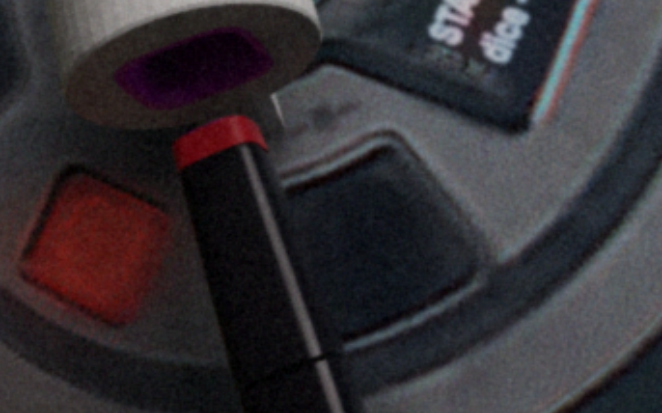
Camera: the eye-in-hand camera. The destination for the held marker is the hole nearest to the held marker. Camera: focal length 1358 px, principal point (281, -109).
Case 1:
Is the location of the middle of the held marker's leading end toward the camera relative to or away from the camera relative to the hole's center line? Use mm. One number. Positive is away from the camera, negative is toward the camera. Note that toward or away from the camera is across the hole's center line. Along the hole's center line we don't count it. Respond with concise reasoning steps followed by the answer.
Leading end at (214, 132), hole at (195, 70)
Gap along the axis ≈ 6.8 mm
Pushed straight in, it lands at (204, 92)
Its miss has a component of 23.6 px away from the camera
Scale that way ≈ 2.77 px/mm
Offset = 23.6 / 2.77 = 8.5 mm
So: 8.5

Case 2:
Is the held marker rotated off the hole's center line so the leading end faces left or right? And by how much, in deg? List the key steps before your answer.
Leading end at (214, 132)
30 mm back along its center line: (277, 327)
If it were straight, that would be at (262, 328)
The difference has a component of 14.9 px right
At about 7.17 px/mm, that's 14.9 / 7.17 = 2.1 mm
Its rear end leans asin(2.1 / 30) = 4° that way, so its leading end points left
So: Left, 4 degrees

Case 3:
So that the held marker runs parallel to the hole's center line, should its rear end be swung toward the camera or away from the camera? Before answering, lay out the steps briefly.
Leading end at (214, 132)
30 mm back along its center line: (277, 327)
If it were straight, that would be at (262, 328)
The difference has a component of 3.9 px away from the camera
At about 1.84 px/mm, that's 3.9 / 1.84 = 2.1 mm
Its rear end leans asin(2.1 / 30) = 4° that way, so its leading end points toward the camera
So: Toward

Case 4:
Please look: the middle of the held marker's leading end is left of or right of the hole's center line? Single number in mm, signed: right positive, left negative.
0.5
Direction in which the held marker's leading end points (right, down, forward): [-0.32, -0.83, 0.45]
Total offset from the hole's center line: 8.5 mm
